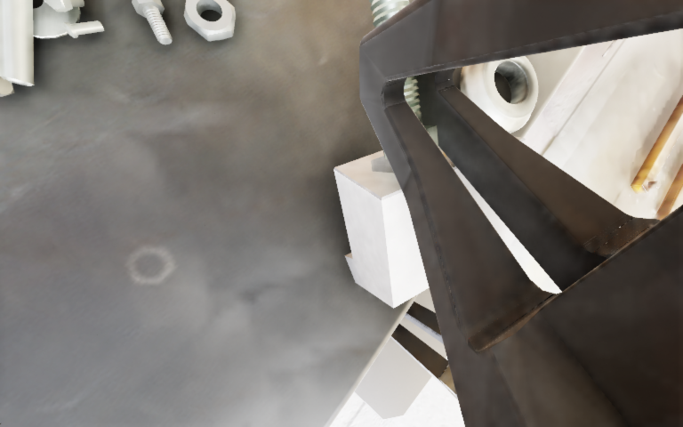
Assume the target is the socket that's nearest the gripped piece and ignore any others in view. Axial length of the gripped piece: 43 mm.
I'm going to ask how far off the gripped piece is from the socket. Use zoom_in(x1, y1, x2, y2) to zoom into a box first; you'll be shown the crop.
zoom_in(270, 0, 540, 270)
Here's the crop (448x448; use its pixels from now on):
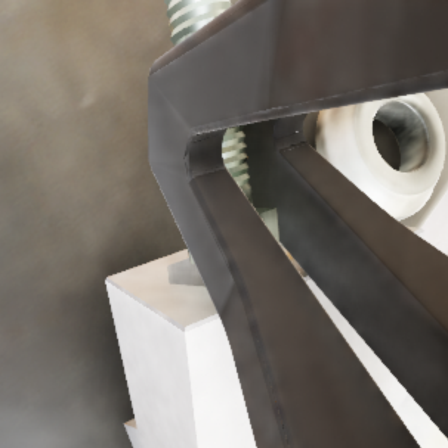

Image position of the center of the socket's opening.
(209, 268)

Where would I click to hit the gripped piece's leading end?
(231, 253)

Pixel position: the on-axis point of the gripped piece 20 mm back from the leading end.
(213, 121)

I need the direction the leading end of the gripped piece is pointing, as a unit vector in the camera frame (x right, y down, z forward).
[0.25, 0.88, 0.41]

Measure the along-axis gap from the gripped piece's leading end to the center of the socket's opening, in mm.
2.8 mm

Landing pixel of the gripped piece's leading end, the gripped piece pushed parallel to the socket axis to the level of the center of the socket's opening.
(232, 269)

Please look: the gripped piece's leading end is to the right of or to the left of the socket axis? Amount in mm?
Right, 3.8 mm

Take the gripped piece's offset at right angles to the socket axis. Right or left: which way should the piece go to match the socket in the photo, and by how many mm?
Left, 3.8 mm

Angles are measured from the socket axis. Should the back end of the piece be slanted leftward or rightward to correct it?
It should be slanted rightward.

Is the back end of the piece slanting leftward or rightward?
It slants leftward.

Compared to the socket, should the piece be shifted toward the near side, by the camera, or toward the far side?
Toward the far side, 1.7 mm.

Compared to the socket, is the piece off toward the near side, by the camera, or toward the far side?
Toward the near side, 1.7 mm.

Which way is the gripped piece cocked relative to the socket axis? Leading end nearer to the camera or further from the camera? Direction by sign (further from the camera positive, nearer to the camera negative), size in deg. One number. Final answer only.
-6.1

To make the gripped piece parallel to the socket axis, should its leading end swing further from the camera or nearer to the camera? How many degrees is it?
Further, 6.1°
